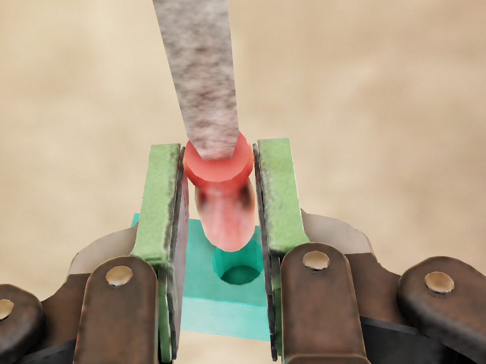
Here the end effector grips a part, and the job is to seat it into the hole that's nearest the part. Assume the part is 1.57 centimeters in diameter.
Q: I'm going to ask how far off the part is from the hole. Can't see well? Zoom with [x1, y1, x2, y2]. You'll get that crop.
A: [130, 70, 380, 320]
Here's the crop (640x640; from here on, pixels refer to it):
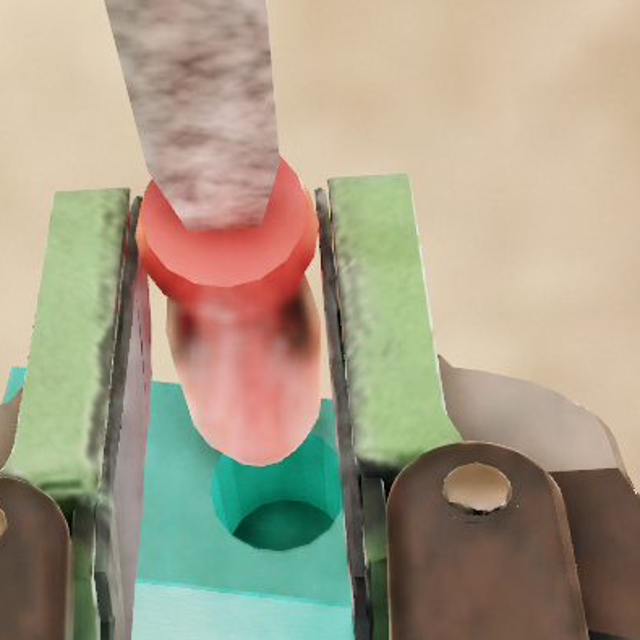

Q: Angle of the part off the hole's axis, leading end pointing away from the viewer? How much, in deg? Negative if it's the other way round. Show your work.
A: If it were straight, the part would be seen about 26° from end-on
It's seen about 17° from end-on
Its back end leans 26 - 17 = 9° toward the viewer, so its leading end points away from the viewer
So: 9

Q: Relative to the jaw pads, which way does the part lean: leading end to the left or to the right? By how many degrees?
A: 0°

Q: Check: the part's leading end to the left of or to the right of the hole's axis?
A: left

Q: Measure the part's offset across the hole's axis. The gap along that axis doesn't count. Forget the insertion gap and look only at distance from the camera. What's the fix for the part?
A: Move it toward the camera.

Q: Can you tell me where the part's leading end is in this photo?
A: [258, 420]

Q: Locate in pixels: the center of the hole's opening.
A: [278, 486]

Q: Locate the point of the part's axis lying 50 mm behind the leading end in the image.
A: [232, 265]

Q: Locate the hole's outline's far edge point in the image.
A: [269, 424]

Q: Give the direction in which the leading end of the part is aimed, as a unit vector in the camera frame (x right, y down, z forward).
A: [0.03, 0.37, 0.93]

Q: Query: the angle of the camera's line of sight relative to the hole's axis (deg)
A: 23°

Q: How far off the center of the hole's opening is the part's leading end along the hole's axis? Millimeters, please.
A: 2.3 mm

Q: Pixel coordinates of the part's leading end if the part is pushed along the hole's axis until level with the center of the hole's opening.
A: [260, 427]
